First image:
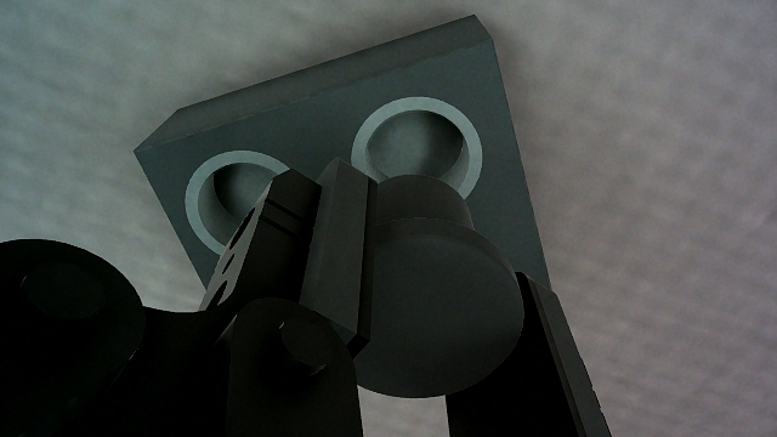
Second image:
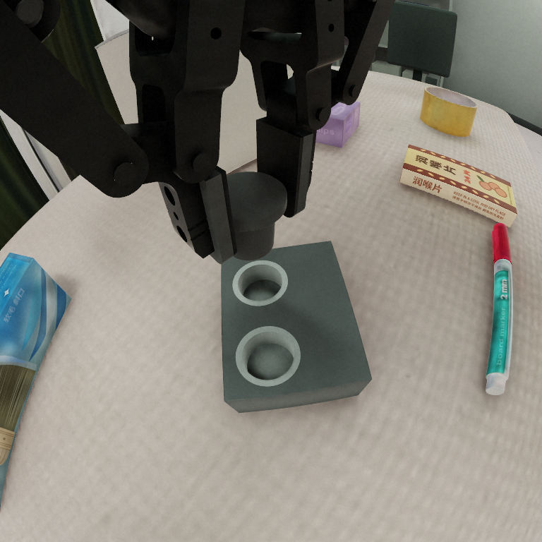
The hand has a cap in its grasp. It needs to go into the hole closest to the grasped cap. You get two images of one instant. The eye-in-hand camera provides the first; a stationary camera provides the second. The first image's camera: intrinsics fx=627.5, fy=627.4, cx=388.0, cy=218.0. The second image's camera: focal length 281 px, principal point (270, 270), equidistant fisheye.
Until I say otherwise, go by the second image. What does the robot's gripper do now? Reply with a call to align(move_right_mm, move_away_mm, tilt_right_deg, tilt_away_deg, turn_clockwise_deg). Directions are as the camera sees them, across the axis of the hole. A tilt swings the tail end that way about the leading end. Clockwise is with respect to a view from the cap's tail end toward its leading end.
align(1.0, 1.7, -5, 1, 0)
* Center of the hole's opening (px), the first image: (416, 160)
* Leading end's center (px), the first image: (411, 223)
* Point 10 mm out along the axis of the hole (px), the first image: (418, 178)
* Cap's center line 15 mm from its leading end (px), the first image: (414, 273)
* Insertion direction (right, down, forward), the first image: [0.01, -0.44, 0.90]
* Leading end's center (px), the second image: (249, 243)
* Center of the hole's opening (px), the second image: (259, 281)
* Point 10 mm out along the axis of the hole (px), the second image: (257, 270)
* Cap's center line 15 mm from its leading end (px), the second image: (247, 217)
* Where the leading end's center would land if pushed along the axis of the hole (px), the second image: (258, 284)
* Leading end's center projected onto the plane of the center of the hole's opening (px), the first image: (407, 159)
